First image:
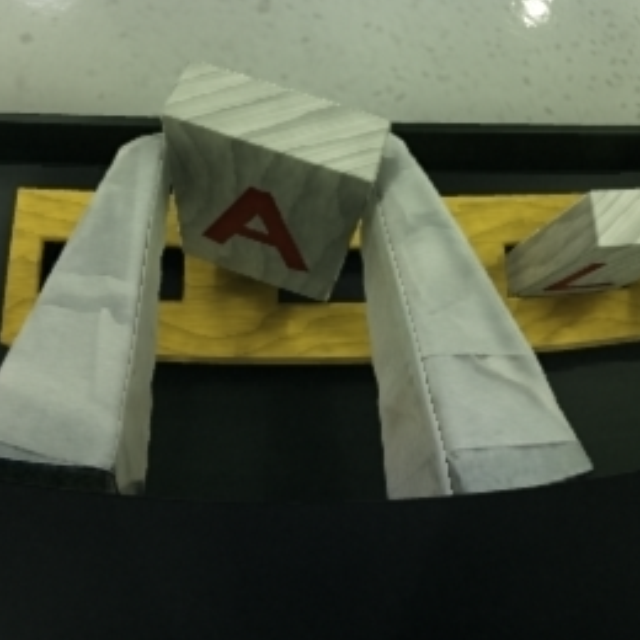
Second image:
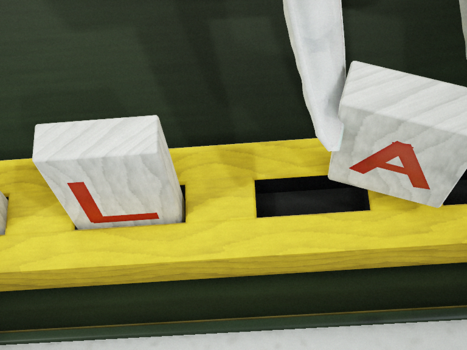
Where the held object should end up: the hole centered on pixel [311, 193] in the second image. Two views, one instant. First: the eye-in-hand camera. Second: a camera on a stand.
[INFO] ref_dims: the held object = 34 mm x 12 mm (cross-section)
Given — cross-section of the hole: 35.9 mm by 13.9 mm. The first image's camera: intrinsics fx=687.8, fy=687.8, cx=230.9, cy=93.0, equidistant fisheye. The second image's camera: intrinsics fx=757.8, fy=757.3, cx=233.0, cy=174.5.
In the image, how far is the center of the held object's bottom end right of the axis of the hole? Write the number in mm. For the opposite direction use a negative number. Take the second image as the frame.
22.0
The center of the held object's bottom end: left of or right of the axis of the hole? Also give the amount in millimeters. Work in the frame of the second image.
Right, 22.0 mm
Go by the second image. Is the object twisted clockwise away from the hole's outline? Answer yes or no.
Yes
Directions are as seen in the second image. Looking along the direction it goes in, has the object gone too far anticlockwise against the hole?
No
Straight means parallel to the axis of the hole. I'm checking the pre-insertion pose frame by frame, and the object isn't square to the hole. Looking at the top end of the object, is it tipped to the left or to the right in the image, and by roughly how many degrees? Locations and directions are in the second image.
To the right, about 2.0°
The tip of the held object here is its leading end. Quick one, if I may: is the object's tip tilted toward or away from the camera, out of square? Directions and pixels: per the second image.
Away
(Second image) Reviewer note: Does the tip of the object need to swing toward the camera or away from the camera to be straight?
The tip needs to swing 7.9° toward the camera.
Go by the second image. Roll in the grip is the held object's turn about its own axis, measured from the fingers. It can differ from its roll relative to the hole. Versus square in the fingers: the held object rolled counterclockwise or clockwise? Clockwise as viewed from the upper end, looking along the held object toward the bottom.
Clockwise
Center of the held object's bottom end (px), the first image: (262, 255)
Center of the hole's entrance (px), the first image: (352, 275)
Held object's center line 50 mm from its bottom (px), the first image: (274, 136)
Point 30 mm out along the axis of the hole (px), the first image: (376, 243)
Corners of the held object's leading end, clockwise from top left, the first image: (201, 208), (342, 256), (326, 304), (180, 253)
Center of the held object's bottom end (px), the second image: (387, 175)
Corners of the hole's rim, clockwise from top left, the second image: (253, 177), (366, 169), (372, 210), (255, 217)
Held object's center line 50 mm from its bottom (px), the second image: (414, 108)
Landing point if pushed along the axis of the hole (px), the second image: (383, 193)
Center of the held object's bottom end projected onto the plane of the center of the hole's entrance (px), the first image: (259, 267)
